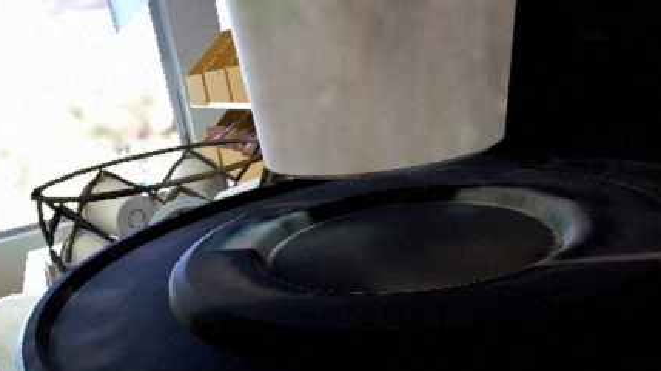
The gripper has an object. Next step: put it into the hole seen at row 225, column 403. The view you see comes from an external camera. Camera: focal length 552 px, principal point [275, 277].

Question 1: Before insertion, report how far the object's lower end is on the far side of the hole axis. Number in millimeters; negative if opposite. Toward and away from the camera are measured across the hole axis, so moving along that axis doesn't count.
-5.2
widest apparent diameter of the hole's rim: 326 px
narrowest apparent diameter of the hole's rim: 101 px
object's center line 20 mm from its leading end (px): [367, 15]
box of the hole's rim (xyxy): [252, 183, 576, 289]
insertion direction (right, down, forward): [0.17, 0.92, 0.36]
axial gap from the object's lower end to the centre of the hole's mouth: 14.4 mm
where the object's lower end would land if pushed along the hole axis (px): [388, 236]
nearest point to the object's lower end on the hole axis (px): [395, 143]
